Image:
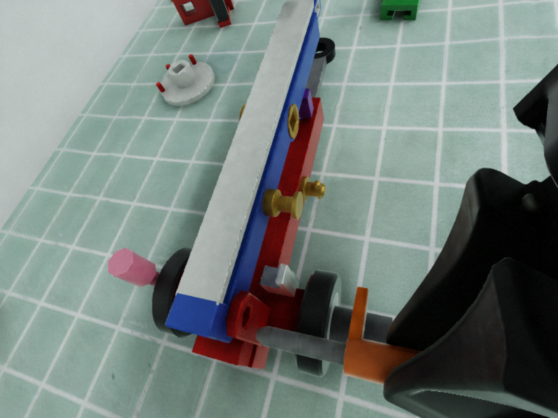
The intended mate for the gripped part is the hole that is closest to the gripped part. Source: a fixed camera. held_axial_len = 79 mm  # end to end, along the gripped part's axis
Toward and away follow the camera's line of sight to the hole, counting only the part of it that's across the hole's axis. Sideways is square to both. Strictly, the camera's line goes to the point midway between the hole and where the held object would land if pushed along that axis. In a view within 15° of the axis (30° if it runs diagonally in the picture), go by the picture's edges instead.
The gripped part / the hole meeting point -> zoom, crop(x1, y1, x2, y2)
crop(220, 260, 330, 370)
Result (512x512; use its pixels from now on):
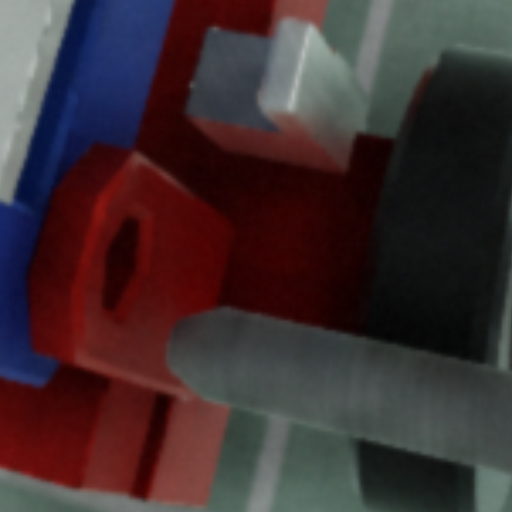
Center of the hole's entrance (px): [128, 263]
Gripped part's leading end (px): [174, 343]
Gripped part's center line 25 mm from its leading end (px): [442, 406]
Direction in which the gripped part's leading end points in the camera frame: [-0.94, -0.08, 0.34]
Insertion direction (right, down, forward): [-0.94, -0.11, 0.32]
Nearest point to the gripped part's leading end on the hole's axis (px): [183, 276]
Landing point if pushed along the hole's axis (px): [119, 329]
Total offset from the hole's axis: 6 mm
